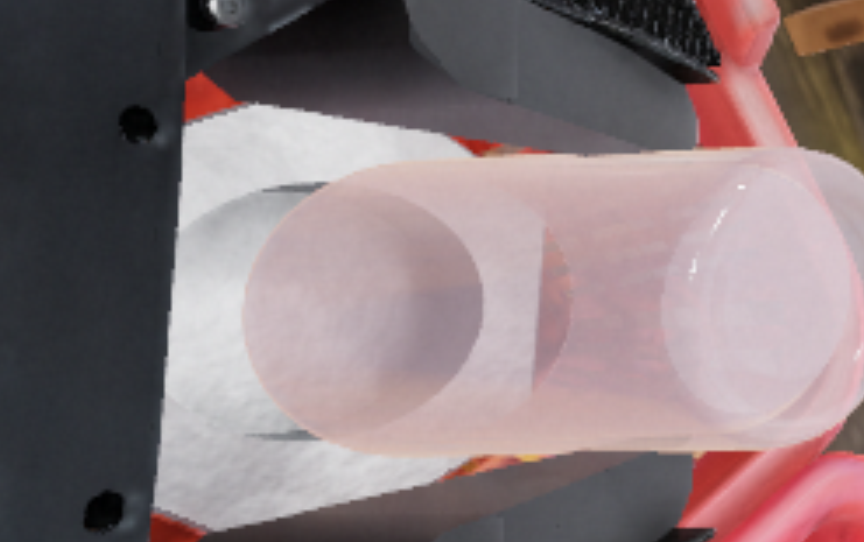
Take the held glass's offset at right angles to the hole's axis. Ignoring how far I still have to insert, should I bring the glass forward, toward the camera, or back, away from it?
I should bring it back.
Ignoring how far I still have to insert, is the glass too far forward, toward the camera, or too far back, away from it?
It's too far forward.
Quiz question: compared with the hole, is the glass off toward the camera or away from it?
Toward it
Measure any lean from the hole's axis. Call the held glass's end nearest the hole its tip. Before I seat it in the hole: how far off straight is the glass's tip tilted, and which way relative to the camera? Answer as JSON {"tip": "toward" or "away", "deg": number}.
{"tip": "toward", "deg": 10}
